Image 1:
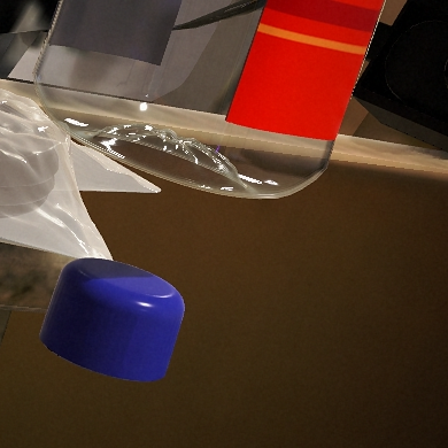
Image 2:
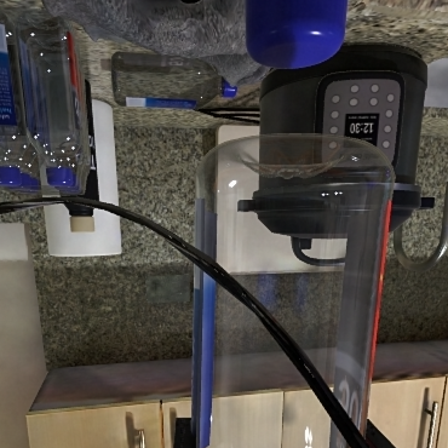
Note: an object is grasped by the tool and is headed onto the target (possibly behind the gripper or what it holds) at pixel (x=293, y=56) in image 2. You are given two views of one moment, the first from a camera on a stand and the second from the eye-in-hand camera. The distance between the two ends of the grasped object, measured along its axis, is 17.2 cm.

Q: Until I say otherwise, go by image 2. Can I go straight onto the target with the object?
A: Not yet. Tilt the object's rear end 4° away from the viewer, pivoting on its leading end. Then slide it straight on.

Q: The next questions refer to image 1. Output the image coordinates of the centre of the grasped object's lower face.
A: (165,165)

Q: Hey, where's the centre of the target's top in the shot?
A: (127,276)

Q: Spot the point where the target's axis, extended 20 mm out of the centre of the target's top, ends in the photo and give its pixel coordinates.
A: (153,197)

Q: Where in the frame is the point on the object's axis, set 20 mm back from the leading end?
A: (193,83)

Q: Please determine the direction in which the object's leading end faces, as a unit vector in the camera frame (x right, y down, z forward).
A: [-0.32, 0.93, 0.17]

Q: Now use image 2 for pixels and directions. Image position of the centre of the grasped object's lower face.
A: (290,151)

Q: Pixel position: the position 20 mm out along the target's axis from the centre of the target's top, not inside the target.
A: (291,125)

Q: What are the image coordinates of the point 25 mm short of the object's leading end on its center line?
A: (285,229)

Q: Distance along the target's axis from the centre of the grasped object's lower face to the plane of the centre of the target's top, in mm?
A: 28.1 mm

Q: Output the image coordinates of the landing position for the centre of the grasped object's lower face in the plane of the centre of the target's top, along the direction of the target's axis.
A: (293,55)

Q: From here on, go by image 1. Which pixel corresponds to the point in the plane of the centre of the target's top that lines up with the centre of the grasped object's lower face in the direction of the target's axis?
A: (129,276)
